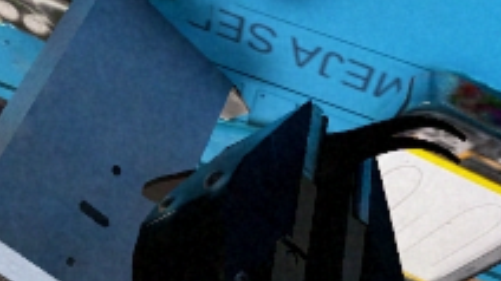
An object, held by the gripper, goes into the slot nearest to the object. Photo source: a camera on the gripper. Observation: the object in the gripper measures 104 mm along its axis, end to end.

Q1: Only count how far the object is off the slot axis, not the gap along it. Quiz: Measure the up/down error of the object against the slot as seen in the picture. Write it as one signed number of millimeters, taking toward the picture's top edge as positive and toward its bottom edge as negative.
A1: +2.3 mm
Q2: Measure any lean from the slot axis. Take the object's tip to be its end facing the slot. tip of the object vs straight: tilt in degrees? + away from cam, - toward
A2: +4.9°
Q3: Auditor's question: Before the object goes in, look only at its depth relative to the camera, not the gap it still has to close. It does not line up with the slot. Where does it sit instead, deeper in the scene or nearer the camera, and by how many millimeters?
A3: Deeper in the scene, 2.9 mm
